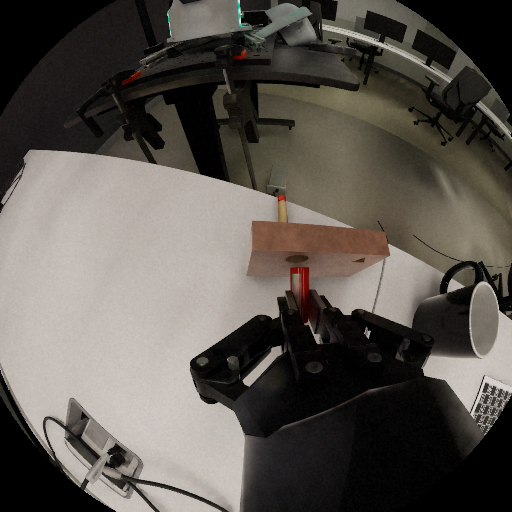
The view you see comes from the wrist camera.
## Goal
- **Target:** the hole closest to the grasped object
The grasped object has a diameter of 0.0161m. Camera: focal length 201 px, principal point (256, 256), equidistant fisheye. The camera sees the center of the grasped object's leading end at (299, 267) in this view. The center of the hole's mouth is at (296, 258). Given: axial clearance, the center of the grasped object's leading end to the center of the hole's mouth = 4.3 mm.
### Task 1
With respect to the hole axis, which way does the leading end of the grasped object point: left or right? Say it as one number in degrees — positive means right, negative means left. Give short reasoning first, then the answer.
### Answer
Leading end at (299, 267)
30 mm back along its center line: (299, 303)
If it were straight, that would be at (301, 303)
The difference has a component of 1.8 px left
At about 1.22 px/mm, that's 1.8 / 1.22 = 1.5 mm
Its tail end leans asin(1.5 / 30) = 3° that way, so its leading end points right
Answer: 3
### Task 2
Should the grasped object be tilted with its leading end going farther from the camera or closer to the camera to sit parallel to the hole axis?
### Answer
Farther
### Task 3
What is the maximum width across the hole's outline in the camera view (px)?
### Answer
23
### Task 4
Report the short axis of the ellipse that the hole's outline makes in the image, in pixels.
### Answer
7
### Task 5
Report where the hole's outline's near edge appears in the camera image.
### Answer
(296, 255)
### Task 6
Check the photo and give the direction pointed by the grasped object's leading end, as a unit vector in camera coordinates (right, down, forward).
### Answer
[-0.01, -1.00, 0.08]
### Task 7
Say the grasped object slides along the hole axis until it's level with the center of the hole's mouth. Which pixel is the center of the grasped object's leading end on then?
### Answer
(299, 262)
